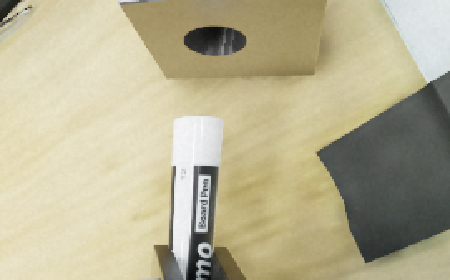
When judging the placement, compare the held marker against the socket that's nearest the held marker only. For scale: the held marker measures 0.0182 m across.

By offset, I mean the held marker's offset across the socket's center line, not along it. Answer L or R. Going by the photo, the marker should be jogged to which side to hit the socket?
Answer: R
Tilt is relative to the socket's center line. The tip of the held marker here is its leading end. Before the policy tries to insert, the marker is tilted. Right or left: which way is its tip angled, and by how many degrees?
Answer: Left, 4 degrees
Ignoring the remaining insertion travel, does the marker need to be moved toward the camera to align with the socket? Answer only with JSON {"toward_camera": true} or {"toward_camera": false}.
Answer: {"toward_camera": true}
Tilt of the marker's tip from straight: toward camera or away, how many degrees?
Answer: Toward, 6°
